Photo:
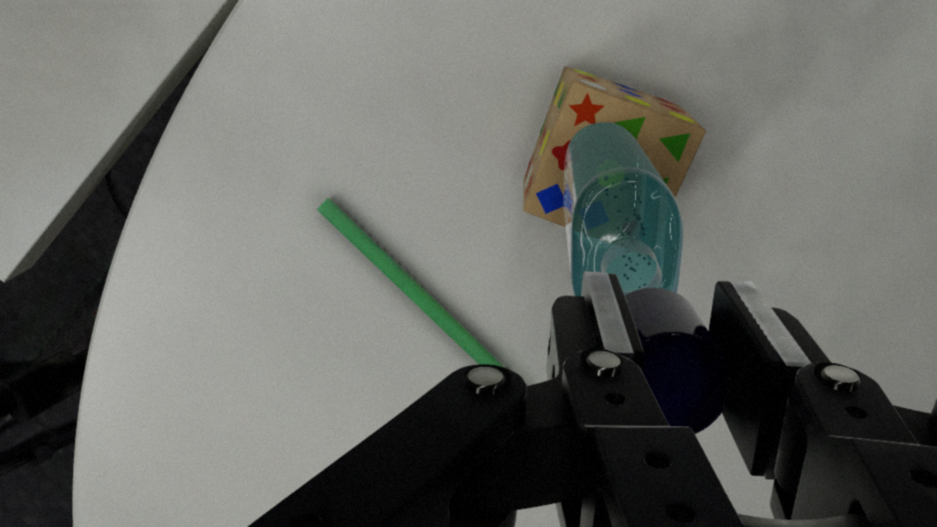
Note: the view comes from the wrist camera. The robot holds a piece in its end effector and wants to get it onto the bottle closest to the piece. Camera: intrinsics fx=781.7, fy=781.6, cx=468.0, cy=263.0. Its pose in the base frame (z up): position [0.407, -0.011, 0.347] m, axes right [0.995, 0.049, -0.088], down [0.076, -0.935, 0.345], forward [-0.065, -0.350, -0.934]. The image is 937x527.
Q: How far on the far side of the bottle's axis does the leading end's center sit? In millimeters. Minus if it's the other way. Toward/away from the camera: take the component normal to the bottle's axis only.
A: 0.1

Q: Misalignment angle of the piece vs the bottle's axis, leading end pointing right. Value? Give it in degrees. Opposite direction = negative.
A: -1.4

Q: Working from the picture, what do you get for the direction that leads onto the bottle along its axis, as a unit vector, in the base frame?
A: [0.00, 0.00, -1.00]

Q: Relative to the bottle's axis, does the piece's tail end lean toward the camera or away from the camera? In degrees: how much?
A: 1.9° toward

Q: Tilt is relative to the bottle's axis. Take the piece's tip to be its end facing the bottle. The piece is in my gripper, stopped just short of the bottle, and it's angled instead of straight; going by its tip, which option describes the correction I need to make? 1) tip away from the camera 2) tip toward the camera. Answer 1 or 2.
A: 2

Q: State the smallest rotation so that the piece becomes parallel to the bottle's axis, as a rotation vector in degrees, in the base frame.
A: [2, -1, 0]

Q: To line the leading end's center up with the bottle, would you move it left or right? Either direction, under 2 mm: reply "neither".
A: neither
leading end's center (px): (650, 334)
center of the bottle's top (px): (630, 266)
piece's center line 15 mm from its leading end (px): (661, 363)
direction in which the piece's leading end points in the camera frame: [0.08, -0.31, 0.95]
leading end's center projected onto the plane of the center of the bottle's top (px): (630, 266)
